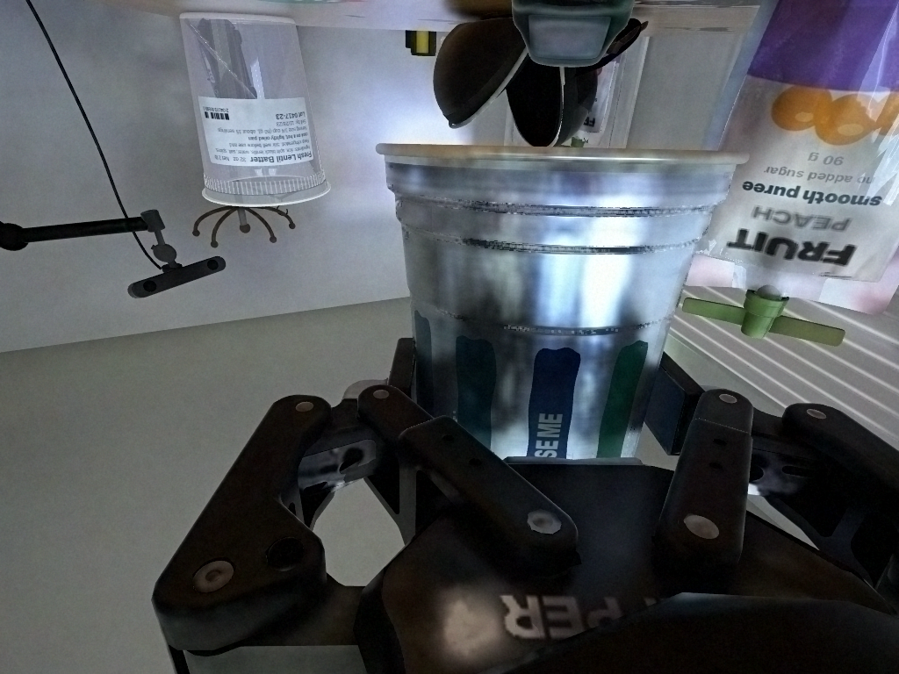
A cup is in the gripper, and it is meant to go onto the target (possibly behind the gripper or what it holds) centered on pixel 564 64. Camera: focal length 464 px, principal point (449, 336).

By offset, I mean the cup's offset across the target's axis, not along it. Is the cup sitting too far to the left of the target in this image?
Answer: Yes
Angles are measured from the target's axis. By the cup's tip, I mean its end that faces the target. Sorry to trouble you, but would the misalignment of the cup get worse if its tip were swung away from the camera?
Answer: Yes
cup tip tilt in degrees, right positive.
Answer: -2.1
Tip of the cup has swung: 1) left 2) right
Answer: 1
